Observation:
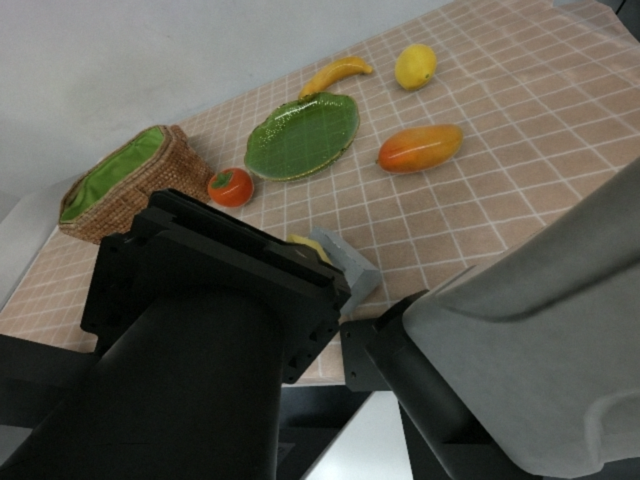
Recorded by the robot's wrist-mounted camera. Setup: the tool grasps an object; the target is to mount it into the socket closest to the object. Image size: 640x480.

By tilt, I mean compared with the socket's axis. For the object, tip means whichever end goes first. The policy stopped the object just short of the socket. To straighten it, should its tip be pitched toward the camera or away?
Its tip should be pitched away from the camera.
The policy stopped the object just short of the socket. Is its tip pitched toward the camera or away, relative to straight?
Its tip is pitched toward the camera.
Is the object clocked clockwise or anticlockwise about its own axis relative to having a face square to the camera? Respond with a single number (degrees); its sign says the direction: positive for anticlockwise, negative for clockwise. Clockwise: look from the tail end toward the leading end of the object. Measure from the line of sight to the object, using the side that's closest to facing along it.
-31
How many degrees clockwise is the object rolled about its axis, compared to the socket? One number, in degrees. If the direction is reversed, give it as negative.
3
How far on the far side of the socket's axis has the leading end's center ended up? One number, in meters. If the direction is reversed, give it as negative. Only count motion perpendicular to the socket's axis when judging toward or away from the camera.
-0.010
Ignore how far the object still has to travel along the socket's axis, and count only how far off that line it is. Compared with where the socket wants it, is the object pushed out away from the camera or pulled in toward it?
Pulled in
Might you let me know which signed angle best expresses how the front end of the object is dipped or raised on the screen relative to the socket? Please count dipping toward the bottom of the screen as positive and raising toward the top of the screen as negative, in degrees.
+10°
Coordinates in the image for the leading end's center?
(315, 266)
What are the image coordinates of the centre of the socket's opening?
(325, 271)
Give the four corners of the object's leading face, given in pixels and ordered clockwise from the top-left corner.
(318, 241), (333, 264), (311, 292), (299, 267)
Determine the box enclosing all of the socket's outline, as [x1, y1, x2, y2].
[306, 247, 347, 297]
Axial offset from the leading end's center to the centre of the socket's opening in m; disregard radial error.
0.030 m
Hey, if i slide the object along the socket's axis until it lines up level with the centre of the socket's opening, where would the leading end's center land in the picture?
(332, 267)
